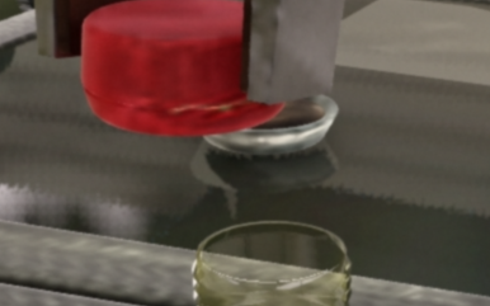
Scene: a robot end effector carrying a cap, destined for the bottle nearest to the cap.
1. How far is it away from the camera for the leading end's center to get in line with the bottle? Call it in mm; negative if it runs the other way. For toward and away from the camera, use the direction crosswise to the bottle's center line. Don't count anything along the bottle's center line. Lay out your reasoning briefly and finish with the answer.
Leading end at (189,106), bottle at (272,250)
Gap along the axis ≈ 25.8 mm
Pushed straight on, it lands at (197,226)
Its miss has a component of 27.0 px away from the camera
Scale that way ≈ 2.02 px/mm
Offset = 27.0 / 2.02 = 13.4 mm
Final answer: -13.4

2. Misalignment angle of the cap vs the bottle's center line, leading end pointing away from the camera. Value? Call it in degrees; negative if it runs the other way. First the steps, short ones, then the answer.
Leading end at (189,106)
10 mm back along its center line: (186,57)
If it were straight, that would be at (187,57)
The difference has a component of 0.1 px towards the camera
At about 1.4 px/mm, that's 0.1 / 1.4 = 0.1 mm
Its rear end leans asin(0.1 / 10) = 1° that way, so its leading end points away from the camera
Final answer: 1

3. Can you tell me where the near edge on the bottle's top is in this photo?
(276,284)

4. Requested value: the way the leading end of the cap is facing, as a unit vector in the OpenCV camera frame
[-0.06, 0.89, 0.45]

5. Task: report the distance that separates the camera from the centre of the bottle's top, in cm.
22.5 cm
